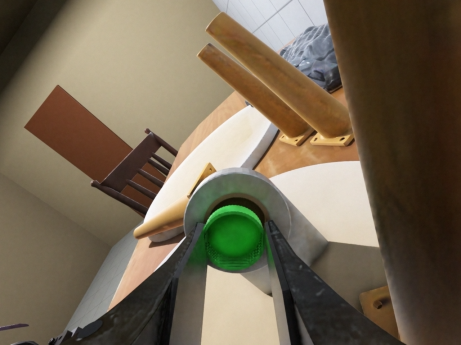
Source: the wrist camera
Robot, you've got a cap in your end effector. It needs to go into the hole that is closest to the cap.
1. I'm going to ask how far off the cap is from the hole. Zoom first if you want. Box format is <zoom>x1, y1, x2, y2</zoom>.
<zoom>180, 170, 290, 280</zoom>
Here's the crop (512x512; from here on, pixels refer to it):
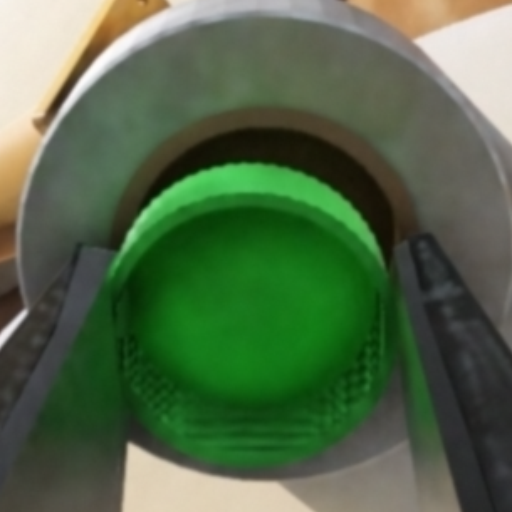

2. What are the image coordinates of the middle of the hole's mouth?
(265, 257)

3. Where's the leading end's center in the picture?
(250, 286)

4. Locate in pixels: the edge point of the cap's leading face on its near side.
(251, 158)

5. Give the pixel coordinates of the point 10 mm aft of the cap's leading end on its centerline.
(249, 325)

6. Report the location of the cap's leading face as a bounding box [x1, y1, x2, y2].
[116, 159, 385, 408]

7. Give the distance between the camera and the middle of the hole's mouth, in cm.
14.3 cm

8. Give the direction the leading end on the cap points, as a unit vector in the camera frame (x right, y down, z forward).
[0.02, -0.20, 0.98]

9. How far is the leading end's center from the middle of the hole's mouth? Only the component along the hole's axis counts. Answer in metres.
0.0033 m

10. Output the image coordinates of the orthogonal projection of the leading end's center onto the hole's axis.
(265, 268)

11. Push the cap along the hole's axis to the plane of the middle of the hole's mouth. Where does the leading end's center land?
(250, 275)

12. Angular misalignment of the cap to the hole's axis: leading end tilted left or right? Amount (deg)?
0 deg

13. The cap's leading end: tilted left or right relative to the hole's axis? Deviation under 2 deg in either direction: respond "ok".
ok

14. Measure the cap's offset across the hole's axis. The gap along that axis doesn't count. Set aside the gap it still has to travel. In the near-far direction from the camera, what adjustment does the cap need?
Move it nearer the camera.

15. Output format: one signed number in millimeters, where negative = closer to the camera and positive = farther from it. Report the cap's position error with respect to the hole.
2.5

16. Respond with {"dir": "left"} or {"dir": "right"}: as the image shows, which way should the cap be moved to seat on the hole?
{"dir": "right"}

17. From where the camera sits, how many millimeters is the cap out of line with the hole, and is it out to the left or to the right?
1.7 mm, to the left

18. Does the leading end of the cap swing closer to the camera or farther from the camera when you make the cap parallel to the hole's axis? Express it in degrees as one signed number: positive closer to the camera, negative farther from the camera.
-1

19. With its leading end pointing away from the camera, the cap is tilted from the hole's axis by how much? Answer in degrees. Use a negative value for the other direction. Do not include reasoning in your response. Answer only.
-1
